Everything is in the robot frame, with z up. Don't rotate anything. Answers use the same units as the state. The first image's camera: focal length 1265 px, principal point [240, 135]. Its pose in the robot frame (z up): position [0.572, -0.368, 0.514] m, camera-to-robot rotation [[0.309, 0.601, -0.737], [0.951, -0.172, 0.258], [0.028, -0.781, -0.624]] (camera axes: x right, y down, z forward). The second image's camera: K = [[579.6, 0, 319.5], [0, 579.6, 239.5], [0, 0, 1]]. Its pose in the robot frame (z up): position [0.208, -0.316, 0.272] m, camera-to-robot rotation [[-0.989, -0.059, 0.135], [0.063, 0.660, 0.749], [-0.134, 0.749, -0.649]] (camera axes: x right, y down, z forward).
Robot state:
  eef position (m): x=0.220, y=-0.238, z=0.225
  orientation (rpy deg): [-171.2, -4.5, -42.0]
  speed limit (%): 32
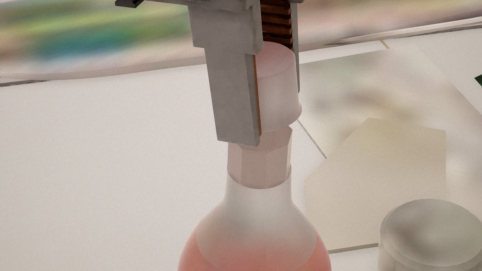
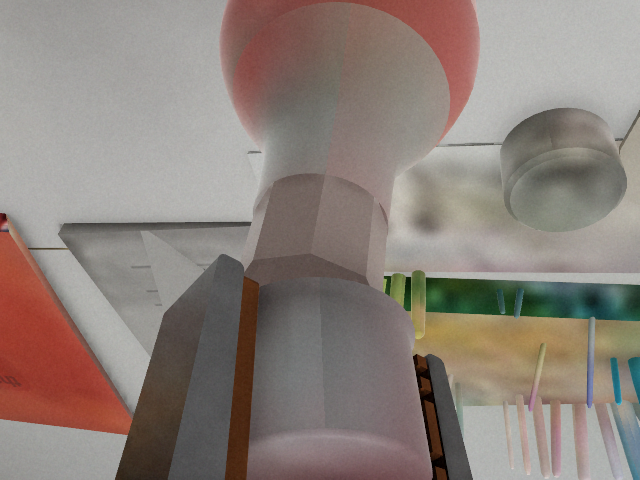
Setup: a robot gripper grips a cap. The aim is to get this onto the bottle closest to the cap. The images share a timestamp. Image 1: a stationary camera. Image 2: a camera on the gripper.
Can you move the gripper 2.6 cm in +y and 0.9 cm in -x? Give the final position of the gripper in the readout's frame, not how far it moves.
x=0.211, y=-0.212, z=0.225
